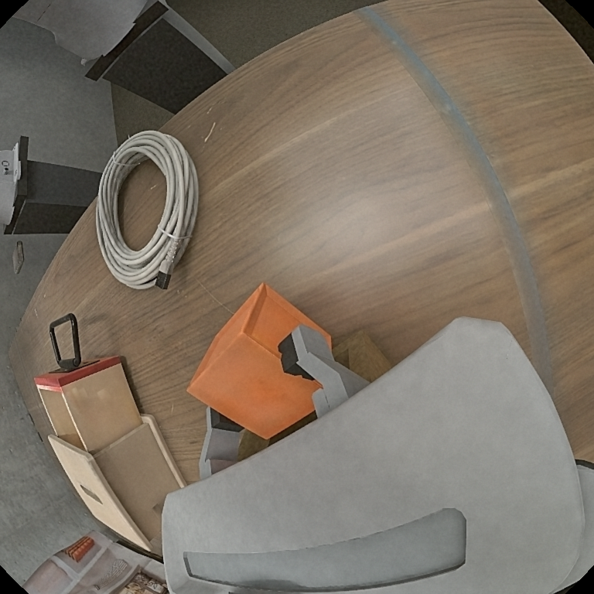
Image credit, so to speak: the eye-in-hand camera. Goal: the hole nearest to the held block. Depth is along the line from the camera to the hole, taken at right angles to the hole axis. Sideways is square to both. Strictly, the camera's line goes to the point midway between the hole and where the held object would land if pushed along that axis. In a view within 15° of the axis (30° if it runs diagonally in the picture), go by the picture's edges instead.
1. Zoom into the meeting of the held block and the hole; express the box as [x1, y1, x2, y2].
[120, 300, 380, 560]
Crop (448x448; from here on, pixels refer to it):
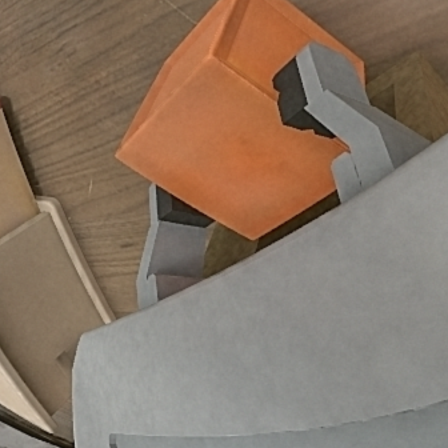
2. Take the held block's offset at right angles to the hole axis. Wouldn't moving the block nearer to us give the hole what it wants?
No
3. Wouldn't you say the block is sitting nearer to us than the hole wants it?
Yes
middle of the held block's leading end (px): (311, 150)
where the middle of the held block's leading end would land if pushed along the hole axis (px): (331, 169)
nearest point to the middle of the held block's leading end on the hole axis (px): (309, 149)
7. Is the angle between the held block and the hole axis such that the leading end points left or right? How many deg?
right, 9.1°
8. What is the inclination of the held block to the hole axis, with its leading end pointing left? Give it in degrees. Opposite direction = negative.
-9.1
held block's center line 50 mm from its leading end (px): (191, 66)
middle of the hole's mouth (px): (328, 167)
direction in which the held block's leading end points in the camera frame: [0.75, 0.62, 0.24]
